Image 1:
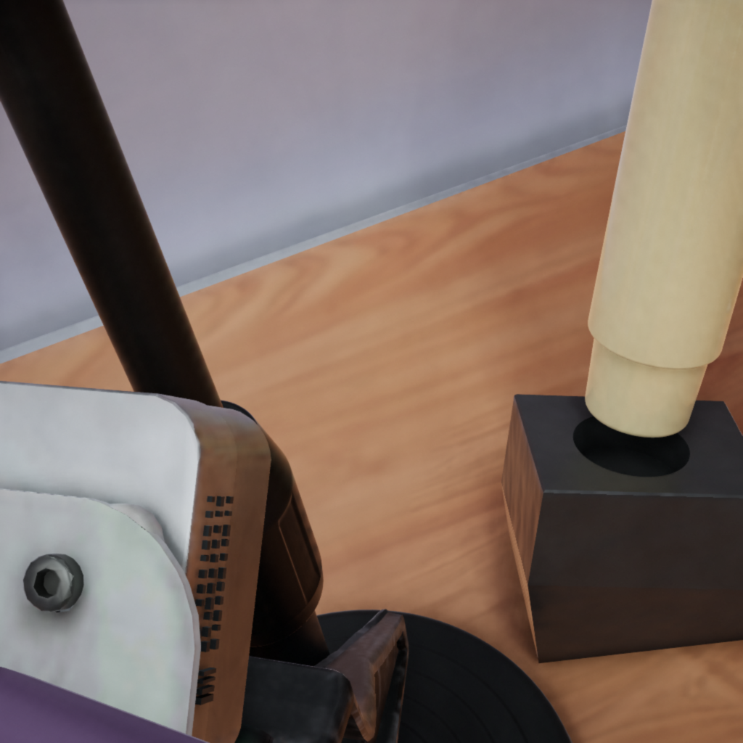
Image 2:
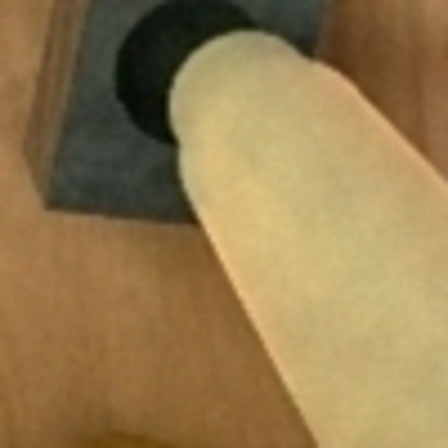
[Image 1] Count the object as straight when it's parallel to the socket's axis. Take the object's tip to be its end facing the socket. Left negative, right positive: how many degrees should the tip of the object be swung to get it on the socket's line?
2°
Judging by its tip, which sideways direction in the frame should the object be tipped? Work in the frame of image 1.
Right
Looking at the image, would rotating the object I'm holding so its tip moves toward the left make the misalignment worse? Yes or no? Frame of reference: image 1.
Yes
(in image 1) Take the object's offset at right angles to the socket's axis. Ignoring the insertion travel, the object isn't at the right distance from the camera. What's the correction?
Bring it closer to the camera.
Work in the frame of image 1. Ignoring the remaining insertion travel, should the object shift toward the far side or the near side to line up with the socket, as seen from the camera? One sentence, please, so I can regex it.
It should shift toward the near side.
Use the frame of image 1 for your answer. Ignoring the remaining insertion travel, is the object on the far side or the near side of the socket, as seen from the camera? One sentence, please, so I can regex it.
It is on the far side.
